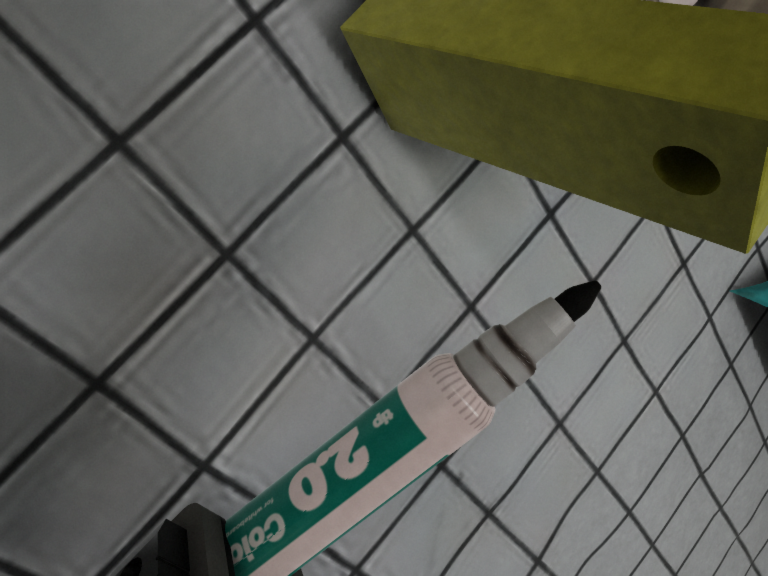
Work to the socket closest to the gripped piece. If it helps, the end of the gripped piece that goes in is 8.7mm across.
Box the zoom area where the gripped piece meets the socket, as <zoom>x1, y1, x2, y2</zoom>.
<zoom>338, 0, 768, 430</zoom>
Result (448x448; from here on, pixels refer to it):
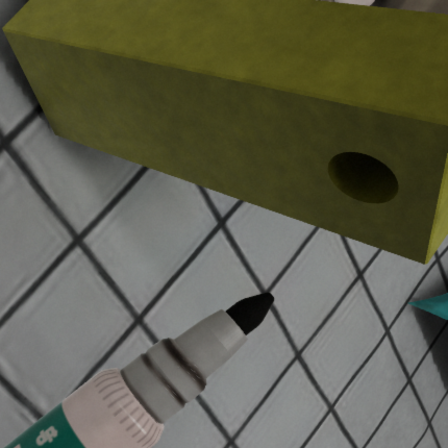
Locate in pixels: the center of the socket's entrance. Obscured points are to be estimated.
(361, 178)
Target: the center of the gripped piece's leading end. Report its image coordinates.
(272, 295)
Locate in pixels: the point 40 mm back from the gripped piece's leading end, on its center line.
(92, 434)
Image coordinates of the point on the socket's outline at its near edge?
(376, 158)
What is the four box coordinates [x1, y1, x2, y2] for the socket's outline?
[327, 152, 398, 203]
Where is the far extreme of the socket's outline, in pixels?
(348, 196)
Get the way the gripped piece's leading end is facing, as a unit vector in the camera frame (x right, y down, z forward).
[0.76, -0.63, -0.14]
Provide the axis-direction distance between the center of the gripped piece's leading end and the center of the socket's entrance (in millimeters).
27.0 mm
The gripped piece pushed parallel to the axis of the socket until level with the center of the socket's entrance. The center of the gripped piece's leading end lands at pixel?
(354, 183)
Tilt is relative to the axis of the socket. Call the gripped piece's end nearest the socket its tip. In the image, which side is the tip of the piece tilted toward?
Right
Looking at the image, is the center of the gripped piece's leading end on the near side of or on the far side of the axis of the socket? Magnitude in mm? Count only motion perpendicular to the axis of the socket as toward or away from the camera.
far side, 2.2 mm
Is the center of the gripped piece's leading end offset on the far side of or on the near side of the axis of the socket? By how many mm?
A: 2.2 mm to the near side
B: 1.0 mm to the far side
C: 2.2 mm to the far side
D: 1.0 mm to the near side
C
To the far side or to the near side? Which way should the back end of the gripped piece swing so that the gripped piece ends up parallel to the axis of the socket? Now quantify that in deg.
near side, 16°
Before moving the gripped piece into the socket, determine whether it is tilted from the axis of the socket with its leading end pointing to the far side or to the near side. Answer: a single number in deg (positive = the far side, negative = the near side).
-16
